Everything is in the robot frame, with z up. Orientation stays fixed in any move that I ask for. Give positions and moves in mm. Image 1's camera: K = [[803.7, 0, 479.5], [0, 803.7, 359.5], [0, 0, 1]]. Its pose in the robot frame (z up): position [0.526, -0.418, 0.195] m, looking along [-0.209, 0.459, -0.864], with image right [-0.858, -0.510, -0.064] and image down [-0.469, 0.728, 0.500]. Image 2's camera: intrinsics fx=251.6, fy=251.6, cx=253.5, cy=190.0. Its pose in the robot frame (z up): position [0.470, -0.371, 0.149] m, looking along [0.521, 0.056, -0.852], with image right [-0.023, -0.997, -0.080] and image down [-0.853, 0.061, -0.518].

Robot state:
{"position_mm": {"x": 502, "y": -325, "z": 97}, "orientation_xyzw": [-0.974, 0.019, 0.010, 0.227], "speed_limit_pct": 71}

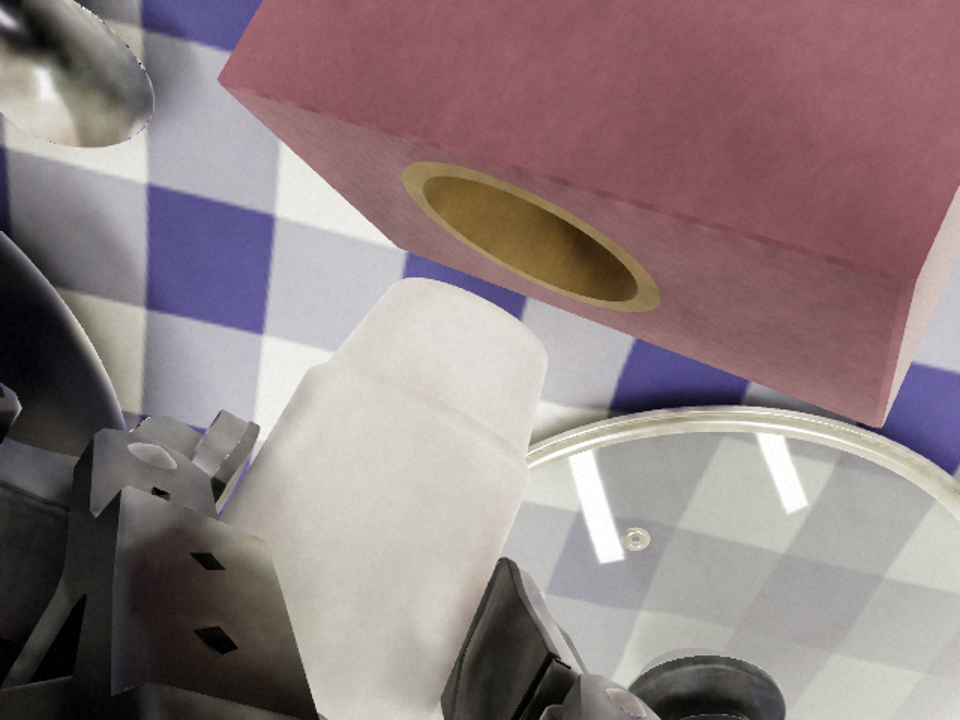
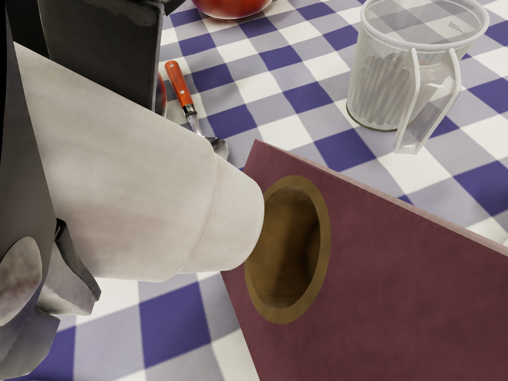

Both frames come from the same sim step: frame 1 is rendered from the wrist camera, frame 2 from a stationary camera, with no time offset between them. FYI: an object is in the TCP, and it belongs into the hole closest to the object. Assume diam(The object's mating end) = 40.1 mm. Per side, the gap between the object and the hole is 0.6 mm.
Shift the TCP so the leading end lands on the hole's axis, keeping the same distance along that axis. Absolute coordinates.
{"x": 499, "y": -323, "z": 95}
